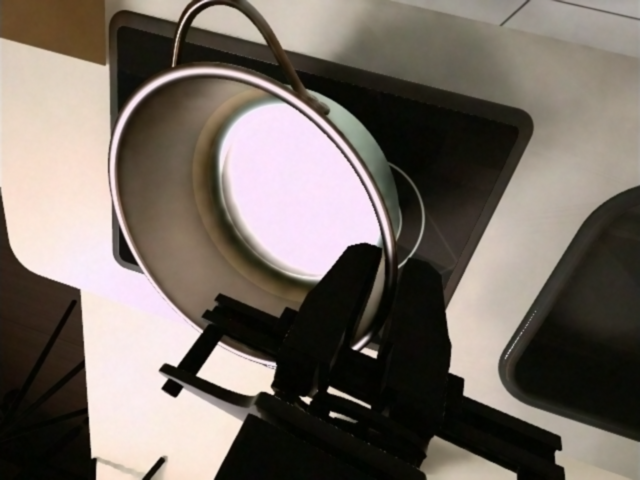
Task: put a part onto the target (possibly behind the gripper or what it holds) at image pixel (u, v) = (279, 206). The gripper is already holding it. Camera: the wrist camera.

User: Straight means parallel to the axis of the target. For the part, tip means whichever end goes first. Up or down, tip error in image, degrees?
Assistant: Up 8°
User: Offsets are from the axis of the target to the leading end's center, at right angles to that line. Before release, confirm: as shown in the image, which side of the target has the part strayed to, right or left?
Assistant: Right
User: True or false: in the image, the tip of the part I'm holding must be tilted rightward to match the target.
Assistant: False
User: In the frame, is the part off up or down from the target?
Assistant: up
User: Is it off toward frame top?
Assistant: Yes
